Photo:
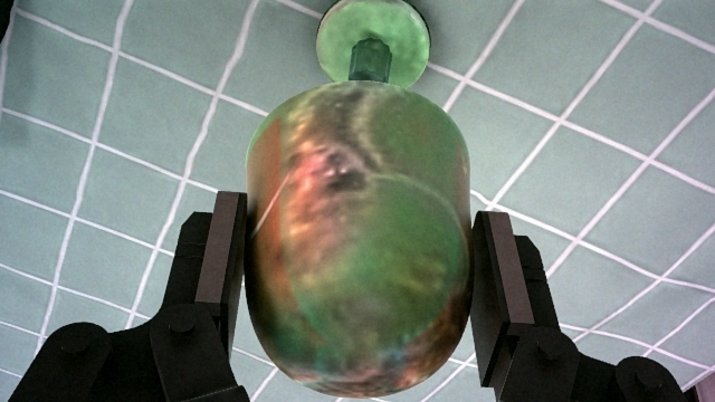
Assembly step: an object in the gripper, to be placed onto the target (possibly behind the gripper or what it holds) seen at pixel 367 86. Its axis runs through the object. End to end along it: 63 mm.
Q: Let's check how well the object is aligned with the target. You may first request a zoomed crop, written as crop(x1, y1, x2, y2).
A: crop(180, 0, 520, 340)
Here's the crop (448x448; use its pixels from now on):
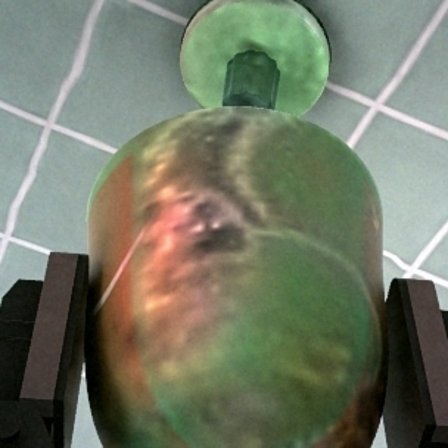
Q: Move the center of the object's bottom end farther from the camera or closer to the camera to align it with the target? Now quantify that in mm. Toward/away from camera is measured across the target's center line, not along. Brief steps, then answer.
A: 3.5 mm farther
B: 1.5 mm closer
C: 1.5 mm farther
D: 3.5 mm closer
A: Leading end at [234, 225], target at [247, 114]
Gap along the axis ≈ 46.6 mm
Pushed straight on, it lands at [251, 102]
Its miss has a component of 12.4 px closer to the camera
Scale that way ≈ 3.52 px/mm
Offset = 12.4 / 3.52 = 3.5 mm
So: A
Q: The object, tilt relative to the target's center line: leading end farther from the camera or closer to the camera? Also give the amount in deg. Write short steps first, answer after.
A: Leading end at [234, 225]
50 mm back along its center line: [236, 418]
If it were straight, that would be at [209, 411]
The difference has a component of 3.7 px farther from the camera
At about 3.82 px/mm, that's 3.7 / 3.82 = 1.0 mm
Its rear end leans asin(1.0 / 50) = 1° that way, so its leading end points closer to the camera
So: closer, 1°
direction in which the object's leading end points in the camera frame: [0.00, -0.68, 0.73]
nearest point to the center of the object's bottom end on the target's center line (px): [230, 238]
